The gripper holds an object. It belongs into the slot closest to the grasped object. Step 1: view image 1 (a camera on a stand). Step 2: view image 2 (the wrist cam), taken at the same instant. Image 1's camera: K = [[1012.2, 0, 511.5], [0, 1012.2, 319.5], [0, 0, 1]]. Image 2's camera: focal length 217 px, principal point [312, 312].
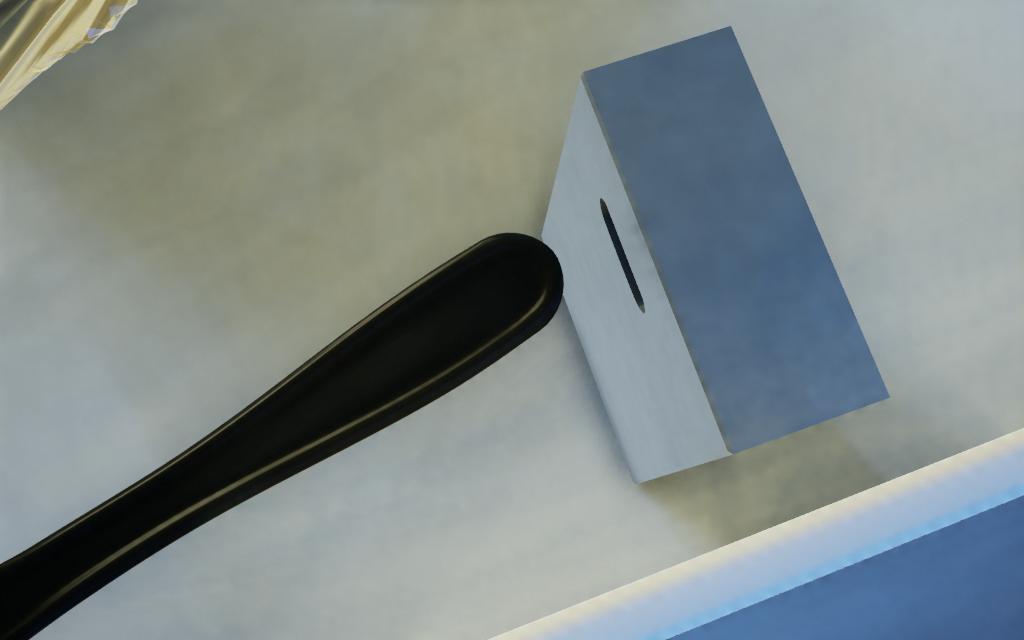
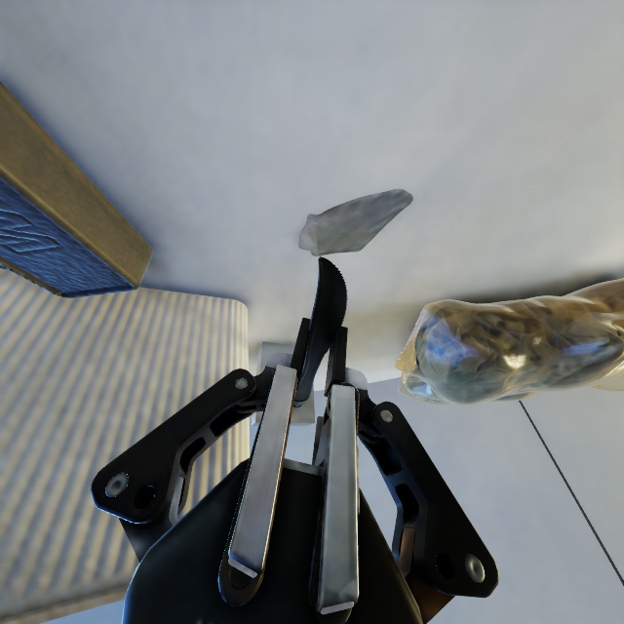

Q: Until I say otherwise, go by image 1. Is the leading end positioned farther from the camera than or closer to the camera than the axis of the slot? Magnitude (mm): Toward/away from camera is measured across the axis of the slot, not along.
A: 2.6 mm farther
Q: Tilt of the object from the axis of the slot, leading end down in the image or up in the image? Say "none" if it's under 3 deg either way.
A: up
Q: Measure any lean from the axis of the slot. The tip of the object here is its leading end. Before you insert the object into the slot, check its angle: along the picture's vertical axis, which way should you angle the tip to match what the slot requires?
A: Down
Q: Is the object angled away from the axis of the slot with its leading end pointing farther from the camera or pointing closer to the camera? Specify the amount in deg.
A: 2 deg closer
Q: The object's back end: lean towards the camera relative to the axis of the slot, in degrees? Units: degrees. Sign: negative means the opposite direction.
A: -2
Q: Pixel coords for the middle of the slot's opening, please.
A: [621, 255]
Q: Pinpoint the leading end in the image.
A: [554, 254]
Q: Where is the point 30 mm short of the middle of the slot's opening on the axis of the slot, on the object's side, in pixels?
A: [459, 310]
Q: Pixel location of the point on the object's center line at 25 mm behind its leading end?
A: [436, 333]
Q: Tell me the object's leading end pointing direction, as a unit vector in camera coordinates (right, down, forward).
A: [0.83, -0.55, 0.06]
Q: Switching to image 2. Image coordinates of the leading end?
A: [299, 400]
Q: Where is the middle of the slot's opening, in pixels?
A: [292, 404]
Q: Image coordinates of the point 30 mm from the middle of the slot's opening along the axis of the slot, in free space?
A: [301, 398]
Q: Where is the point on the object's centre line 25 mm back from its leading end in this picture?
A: [301, 393]
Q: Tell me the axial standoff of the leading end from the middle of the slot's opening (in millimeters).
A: 10.8
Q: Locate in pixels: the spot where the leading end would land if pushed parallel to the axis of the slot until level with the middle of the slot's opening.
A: [295, 402]
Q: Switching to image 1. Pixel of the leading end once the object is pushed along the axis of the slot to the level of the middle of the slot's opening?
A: [611, 235]
